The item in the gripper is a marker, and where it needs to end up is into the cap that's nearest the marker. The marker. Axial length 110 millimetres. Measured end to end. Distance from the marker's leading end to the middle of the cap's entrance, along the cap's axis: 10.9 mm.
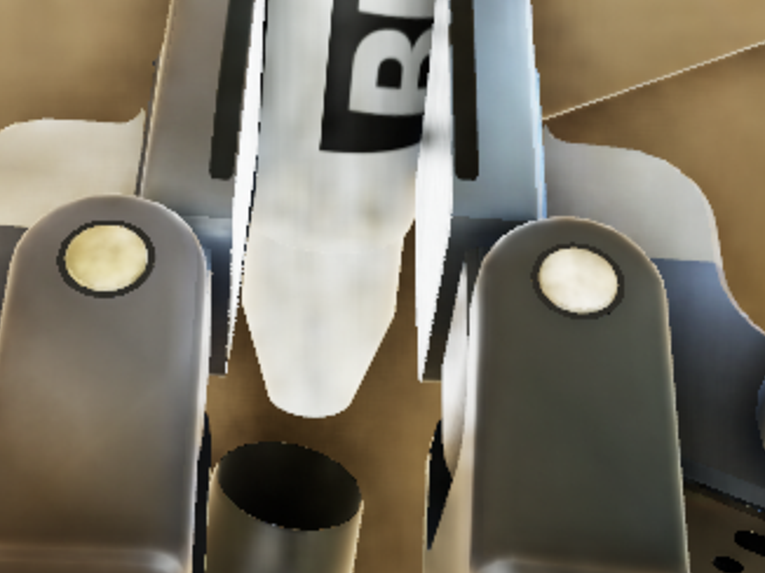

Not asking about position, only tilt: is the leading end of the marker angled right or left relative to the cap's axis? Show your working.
Leading end at [309, 394]
30 mm back along its center line: [337, 102]
If it were straight, that would be at [380, 108]
The difference has a component of 43.7 px left
At about 11.24 px/mm, that's 43.7 / 11.24 = 3.9 mm
Its back end leans asin(3.9 / 30) = 7° that way, so its leading end points right
=> right
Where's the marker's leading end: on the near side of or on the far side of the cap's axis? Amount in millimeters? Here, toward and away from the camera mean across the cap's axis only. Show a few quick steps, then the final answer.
Leading end at [309, 394], cap at [288, 486]
Gap along the axis ≈ 10.9 mm
Pushed straight in, it lands at [286, 488]
Its miss has a component of 2.2 px to the near side
Scale that way ≈ 5.69 px/mm
Offset = 2.2 / 5.69 = 0.4 mm
=> near side, 0.4 mm
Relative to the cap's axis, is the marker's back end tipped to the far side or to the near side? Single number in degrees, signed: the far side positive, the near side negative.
-1
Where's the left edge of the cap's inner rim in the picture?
[217, 468]
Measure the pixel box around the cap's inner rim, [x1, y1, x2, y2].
[216, 444, 360, 532]
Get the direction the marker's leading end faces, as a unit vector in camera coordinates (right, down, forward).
[-0.09, 0.92, 0.38]
